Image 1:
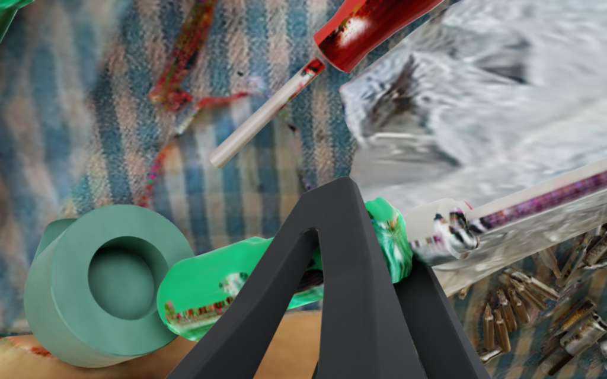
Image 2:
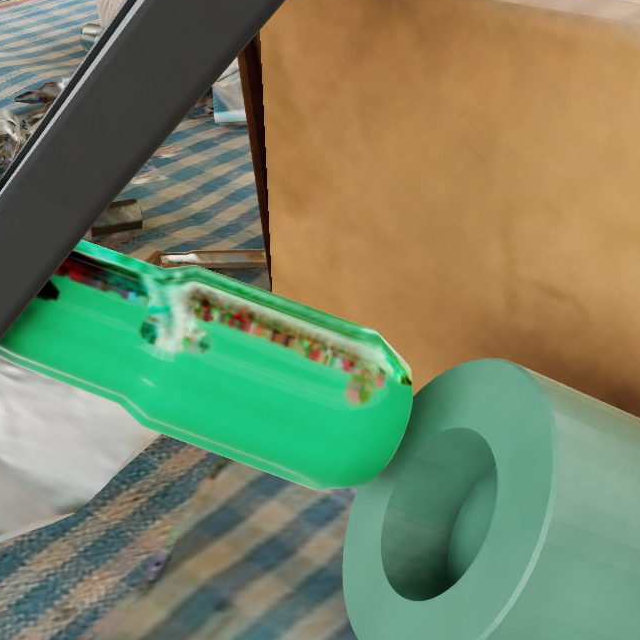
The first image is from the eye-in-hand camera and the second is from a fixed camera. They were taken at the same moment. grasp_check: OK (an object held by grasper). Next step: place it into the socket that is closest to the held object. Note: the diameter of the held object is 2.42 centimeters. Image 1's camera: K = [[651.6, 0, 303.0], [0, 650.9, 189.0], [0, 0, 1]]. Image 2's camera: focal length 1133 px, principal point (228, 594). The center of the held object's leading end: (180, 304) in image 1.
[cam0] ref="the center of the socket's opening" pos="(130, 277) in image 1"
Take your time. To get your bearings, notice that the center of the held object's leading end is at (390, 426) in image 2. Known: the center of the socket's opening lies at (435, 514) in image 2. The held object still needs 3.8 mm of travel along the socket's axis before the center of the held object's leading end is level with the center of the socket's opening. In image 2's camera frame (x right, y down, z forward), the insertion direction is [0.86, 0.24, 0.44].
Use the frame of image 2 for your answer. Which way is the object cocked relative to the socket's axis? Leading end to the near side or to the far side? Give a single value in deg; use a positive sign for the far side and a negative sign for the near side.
-12.2
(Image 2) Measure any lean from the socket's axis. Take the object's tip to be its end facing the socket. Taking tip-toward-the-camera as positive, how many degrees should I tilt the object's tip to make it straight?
-12.2 degrees
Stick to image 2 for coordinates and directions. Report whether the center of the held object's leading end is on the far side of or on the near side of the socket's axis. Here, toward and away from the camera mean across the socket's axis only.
Far side
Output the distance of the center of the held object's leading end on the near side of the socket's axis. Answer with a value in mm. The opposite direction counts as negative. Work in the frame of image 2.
-13
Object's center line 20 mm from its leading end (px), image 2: (263, 382)
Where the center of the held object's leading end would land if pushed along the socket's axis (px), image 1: (175, 307)
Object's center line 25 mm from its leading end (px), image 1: (236, 286)
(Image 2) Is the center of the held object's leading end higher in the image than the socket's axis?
Yes
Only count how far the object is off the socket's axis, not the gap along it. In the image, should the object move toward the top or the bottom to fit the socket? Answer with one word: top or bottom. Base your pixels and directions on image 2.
bottom
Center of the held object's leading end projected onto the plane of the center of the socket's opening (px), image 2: (410, 434)
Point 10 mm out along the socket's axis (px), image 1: (143, 269)
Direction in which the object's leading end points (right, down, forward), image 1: [-0.72, 0.31, 0.62]
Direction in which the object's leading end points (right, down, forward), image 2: [0.93, 0.28, 0.24]
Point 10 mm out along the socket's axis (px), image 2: (377, 493)
